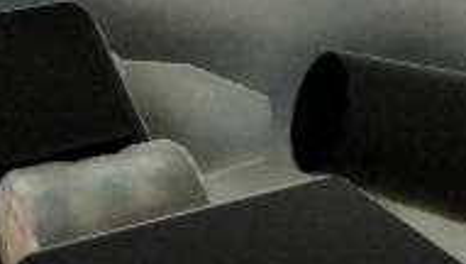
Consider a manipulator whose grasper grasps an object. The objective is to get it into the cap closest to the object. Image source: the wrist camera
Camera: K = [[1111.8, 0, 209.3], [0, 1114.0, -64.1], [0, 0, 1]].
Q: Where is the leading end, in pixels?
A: (262, 127)
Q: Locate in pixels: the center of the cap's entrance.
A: (318, 112)
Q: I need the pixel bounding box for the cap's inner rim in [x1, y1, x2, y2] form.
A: [291, 52, 348, 172]
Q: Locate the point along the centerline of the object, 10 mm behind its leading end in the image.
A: (184, 123)
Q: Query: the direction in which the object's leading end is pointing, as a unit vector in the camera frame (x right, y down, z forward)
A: [0.97, 0.09, 0.22]
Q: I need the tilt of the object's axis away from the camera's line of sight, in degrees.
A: 74
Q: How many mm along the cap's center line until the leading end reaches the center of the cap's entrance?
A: 4.3 mm
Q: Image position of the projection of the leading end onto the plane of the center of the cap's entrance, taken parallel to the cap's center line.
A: (293, 134)
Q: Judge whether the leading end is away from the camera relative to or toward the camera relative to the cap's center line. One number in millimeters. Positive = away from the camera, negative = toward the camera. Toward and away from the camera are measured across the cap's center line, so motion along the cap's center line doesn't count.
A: +5.7
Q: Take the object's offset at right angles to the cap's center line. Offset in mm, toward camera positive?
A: -5.7 mm
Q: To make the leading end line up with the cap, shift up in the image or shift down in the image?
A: up
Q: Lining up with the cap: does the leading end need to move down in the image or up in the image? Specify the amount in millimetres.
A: 3.4 mm up
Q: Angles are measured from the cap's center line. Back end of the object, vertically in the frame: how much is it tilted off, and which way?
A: 10°, down
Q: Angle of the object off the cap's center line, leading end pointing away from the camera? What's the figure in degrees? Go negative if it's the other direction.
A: -6
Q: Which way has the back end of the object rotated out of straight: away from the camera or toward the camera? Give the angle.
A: Away from the camera, 6°
